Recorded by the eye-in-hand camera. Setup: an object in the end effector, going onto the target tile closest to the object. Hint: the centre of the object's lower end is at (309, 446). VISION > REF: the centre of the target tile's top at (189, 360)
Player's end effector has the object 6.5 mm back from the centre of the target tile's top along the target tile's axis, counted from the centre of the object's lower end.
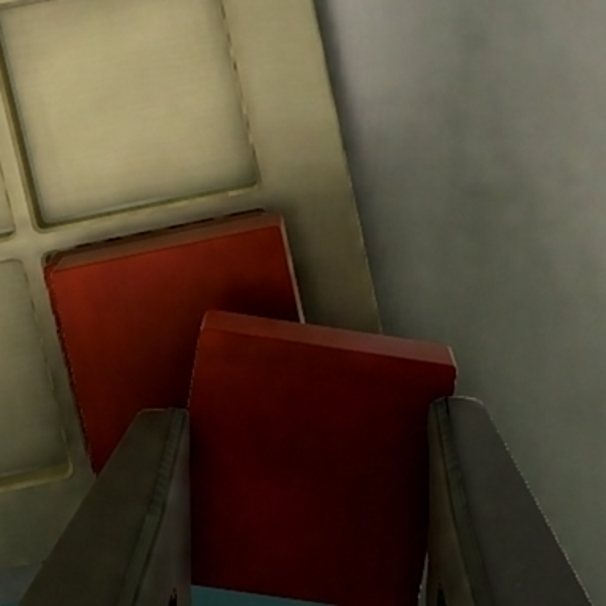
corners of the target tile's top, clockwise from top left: (47, 271), (281, 223), (328, 447), (98, 496)
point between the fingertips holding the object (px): (309, 441)
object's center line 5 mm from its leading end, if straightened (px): (309, 473)
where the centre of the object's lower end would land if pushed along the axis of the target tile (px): (309, 415)
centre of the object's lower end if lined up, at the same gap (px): (181, 388)
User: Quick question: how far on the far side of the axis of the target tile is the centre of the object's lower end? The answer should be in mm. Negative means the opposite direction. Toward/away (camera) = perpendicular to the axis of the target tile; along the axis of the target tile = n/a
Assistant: 4.5
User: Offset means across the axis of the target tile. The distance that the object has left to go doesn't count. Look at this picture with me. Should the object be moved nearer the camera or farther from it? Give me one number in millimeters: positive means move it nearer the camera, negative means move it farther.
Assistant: +4.5 mm
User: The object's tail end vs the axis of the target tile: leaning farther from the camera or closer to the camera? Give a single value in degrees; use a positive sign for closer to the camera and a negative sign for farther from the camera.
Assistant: 1
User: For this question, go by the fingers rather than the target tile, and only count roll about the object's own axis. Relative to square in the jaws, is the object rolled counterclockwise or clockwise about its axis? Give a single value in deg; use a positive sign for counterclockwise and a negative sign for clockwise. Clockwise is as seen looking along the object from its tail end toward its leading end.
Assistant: -9
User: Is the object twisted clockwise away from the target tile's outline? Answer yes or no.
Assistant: Yes
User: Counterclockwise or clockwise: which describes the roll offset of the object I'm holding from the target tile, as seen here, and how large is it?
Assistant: Clockwise, 21°.
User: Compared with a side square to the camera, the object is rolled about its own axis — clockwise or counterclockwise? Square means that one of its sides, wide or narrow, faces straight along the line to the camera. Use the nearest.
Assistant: clockwise
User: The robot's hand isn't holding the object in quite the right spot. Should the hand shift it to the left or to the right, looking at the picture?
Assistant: It should shift it to the left.
